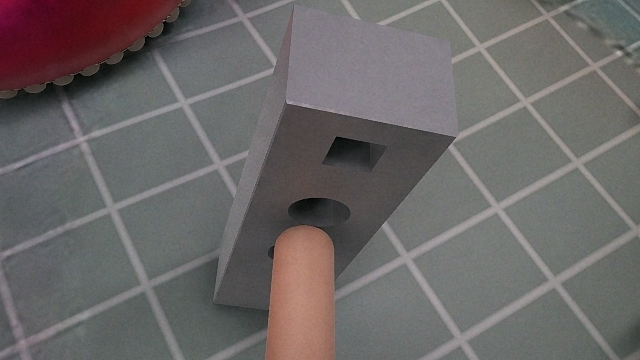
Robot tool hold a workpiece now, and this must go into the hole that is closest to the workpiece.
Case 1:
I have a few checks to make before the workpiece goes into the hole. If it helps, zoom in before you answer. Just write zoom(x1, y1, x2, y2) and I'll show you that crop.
zoom(220, 130, 450, 360)
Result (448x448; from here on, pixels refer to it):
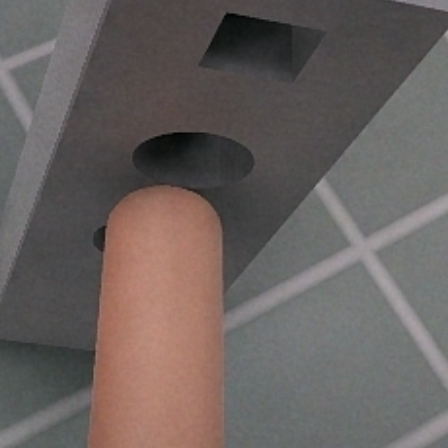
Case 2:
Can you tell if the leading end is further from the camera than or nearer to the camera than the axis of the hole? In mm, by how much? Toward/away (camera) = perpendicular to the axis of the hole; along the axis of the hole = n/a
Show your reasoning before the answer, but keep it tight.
Leading end at (164,212), hole at (193,161)
Gap along the axis ≈ 4.1 mm
Pushed straight in, it lands at (166,186)
Its miss has a component of 26.1 px further from the camera
Scale that way ≈ 3.28 px/mm
Offset = 26.1 / 3.28 = 8.0 mm
Answer: 8.0 mm further
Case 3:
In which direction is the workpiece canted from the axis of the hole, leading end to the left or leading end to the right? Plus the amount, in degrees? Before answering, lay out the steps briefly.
Leading end at (164,212)
20 mm back along its center line: (160,332)
If it were straight, that would be at (156,354)
The difference has a component of 2.9 px to the right
At about 7.88 px/mm, that's 2.9 / 7.88 = 0.4 mm
Its back end leans asin(0.4 / 20) = 1° that way, so its leading end points to the left
Answer: 1° left
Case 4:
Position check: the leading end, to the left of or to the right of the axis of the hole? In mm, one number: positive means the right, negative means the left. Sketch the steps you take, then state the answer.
Leading end at (164,212), hole at (193,161)
Gap along the axis ≈ 4.1 mm
Pushed straight in, it lands at (166,186)
Its miss has a component of 25.5 px to the left
Scale that way ≈ 7.31 px/mm
Offset = 25.5 / 7.31 = 3.5 mm
Answer: -3.5
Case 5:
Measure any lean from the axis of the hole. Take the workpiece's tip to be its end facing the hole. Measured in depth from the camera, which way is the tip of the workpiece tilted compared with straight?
Away from the camera
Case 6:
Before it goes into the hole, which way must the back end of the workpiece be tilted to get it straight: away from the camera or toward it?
The back end must be tilted 17° away from the camera.
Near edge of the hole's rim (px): (195,131)
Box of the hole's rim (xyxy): [132, 131, 254, 188]
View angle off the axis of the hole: 63°
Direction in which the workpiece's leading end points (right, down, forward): [0.01, -0.67, 0.74]
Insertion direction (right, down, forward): [0.04, -0.86, 0.51]
